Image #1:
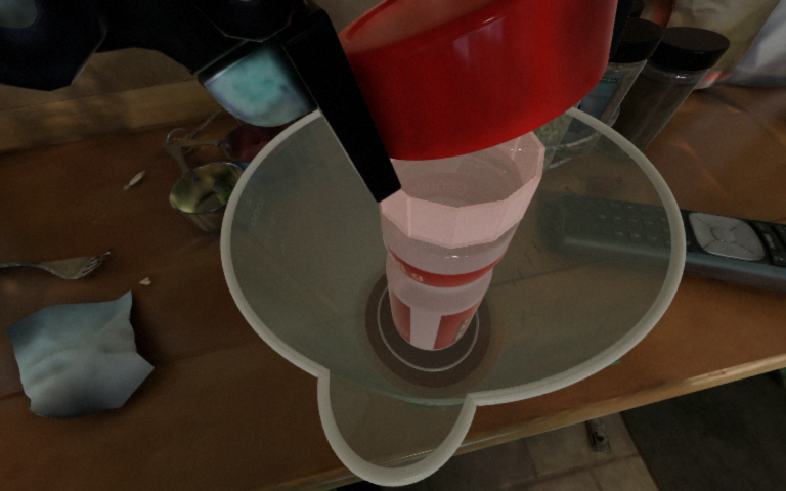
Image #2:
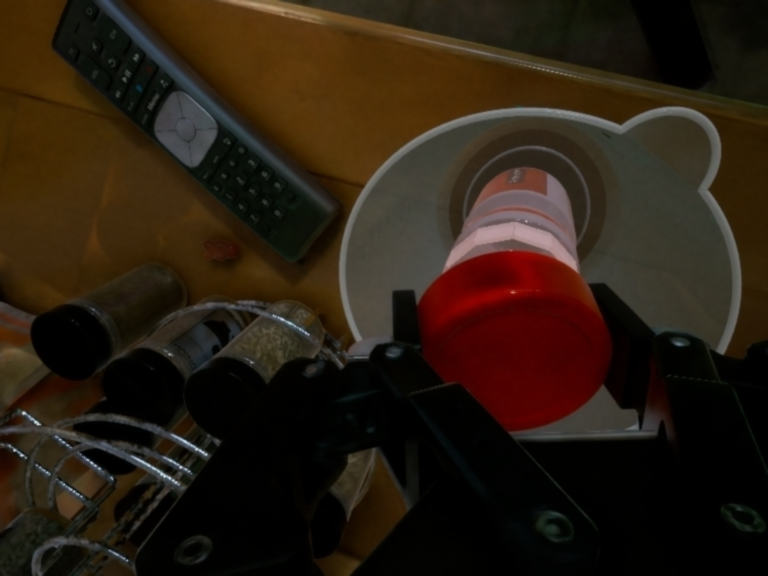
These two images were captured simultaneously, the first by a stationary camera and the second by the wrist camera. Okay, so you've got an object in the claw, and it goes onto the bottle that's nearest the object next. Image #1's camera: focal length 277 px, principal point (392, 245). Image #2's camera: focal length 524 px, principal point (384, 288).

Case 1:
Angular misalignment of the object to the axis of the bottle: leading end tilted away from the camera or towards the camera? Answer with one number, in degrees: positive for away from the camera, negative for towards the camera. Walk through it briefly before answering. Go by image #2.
Leading end at (502, 325)
10 mm back along its center line: (507, 347)
If it were straight, that would be at (500, 340)
The difference has a component of 6.6 px away from the camera
At about 3.06 px/mm, that's 6.6 / 3.06 = 2.2 mm
Its tail end leans asin(2.2 / 10) = 13° that way, so its leading end points towards the camera
=> -13
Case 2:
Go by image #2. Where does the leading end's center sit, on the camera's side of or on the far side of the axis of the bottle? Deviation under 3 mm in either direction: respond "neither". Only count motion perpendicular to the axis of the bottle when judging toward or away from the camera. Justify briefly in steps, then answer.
Image #2: leading end at (502, 325), bottle at (506, 305)
Image #1: leading end at (465, 90), bottle at (455, 147)
Let g be the gap along the axis, d the offset away from image #2's camera, and s the offset to the right in image #2
s ≈ -0.5 mm
In image #2 it looks 6.3 mm out along the axis: 0.41 g + 0.91 d = 6.3
In image #1 it looks 12.9 mm out along the axis: 0.81 g + 0.49 d - 0.33 s = 12.9
Solving: g = 15.9 mm, d = -0.2 mm
=> neither
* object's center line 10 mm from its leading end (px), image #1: (456, 42)
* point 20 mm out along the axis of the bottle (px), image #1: (466, 71)
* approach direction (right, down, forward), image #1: [0.07, 0.57, 0.82]
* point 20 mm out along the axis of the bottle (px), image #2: (502, 332)
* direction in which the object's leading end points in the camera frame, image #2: [0.03, -0.58, 0.81]
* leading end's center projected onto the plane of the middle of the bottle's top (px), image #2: (505, 304)
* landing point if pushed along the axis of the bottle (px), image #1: (457, 146)
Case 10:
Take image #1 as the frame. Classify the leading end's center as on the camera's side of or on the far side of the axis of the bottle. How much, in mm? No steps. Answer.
0.2 mm to the far side
